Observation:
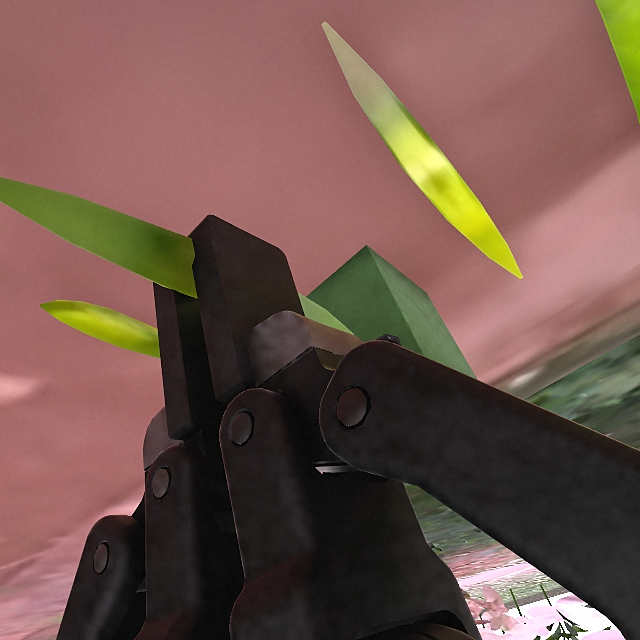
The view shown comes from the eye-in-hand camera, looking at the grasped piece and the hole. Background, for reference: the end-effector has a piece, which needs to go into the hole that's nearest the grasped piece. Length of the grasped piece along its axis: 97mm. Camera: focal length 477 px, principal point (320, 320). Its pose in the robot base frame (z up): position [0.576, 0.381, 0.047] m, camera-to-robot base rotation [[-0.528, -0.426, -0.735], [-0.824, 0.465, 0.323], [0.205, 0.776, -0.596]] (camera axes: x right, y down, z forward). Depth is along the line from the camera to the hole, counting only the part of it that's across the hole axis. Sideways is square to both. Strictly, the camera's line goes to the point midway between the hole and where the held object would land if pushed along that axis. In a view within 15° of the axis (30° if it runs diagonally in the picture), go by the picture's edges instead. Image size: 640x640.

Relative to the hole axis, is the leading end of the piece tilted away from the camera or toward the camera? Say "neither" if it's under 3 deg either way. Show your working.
If it were straight, the piece would be seen about 43° from end-on
It's seen about 38° from end-on
Its back end leans 43 - 38 = 5° toward the camera, so its leading end points away from the camera
Answer: away
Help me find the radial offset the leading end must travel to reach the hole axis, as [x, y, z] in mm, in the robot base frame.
[-0.2, 1.1, -1.3]
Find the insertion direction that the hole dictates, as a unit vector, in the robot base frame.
[-0.99, -0.15, 0.00]
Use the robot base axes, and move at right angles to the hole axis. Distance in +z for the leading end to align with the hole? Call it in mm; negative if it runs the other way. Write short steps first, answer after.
Move down in the image ≈ 0.1 mm, along [-0.12, 0.81, 0.58]
Move away from the camera ≈ 1.7 mm, along [-0.09, 0.57, -0.82]
z: 0.1 × 0.58 + 1.7 × -0.82 = -1.3 mm
Answer: -1.3
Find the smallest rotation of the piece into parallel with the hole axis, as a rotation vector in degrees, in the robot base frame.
[-1, 6, 0]
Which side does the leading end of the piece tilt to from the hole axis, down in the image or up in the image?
up
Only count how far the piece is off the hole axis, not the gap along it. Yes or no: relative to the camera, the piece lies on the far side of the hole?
No
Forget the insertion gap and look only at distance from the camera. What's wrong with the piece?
Too close to the camera.
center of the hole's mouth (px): (384, 353)
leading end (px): (353, 335)
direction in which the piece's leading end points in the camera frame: [0.62, 0.26, 0.74]
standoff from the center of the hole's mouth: 18.5 mm
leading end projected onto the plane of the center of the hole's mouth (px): (388, 355)
